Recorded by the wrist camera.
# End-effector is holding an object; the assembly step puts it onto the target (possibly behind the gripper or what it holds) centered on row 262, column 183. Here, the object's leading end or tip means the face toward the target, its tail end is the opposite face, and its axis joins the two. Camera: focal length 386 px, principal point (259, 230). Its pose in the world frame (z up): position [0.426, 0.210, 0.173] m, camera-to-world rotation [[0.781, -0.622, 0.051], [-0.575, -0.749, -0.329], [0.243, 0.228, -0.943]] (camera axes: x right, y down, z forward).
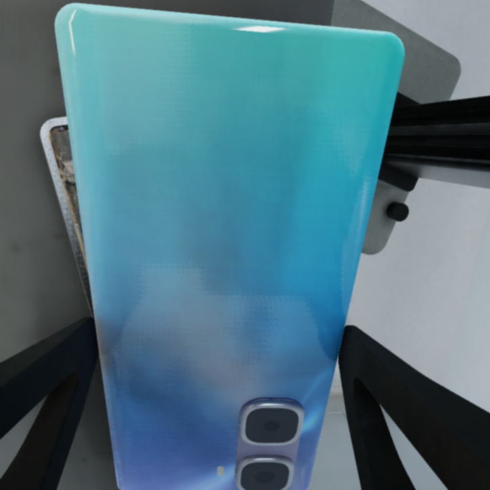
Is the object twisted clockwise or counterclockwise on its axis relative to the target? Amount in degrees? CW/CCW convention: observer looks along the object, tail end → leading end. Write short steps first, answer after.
Across its leading end, its midline runs from (95, 324) to (343, 333)
Matched to the target, that would run from (100, 343) to (344, 314)
So it's rolled about 11° clockwise
Answer: 11° clockwise
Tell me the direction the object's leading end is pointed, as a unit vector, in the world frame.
[0.29, 0.06, -0.96]
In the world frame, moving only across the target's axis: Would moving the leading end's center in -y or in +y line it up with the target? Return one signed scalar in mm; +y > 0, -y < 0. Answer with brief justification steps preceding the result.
Move right ≈ -6.6 mm, along [0.91, -0.42, 0.00]
Move away from the camera ≈ -13.1 mm, along [-0.42, -0.91, 0.00]
y: -6.6 × -0.42 + -13.1 × -0.91 = 14.7 mm
Answer: 14.7
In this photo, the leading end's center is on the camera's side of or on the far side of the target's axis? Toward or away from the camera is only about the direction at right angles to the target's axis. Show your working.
Leading end at (222, 329), target at (183, 262)
Gap along the axis ≈ 29.8 mm
Pushed straight on, it lands at (209, 290)
Its miss has a component of 34.1 px away from the camera
Scale that way ≈ 2.6 px/mm
Offset = 34.1 / 2.6 = 13.1 mm
Answer: far side
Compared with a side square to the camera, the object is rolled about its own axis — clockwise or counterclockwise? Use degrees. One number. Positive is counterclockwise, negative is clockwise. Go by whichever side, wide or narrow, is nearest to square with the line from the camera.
1
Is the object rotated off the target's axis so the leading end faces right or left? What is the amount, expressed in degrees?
14° right
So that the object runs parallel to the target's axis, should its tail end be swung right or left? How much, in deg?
14° right
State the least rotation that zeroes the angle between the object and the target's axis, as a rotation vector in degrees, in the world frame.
[-4, 17, 0]
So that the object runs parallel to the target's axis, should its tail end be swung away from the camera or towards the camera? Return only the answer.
towards
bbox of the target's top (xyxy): [39, 103, 289, 403]
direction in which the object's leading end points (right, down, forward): [-0.04, -0.44, 0.90]
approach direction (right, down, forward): [-0.24, -0.23, 0.94]
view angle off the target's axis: 18°
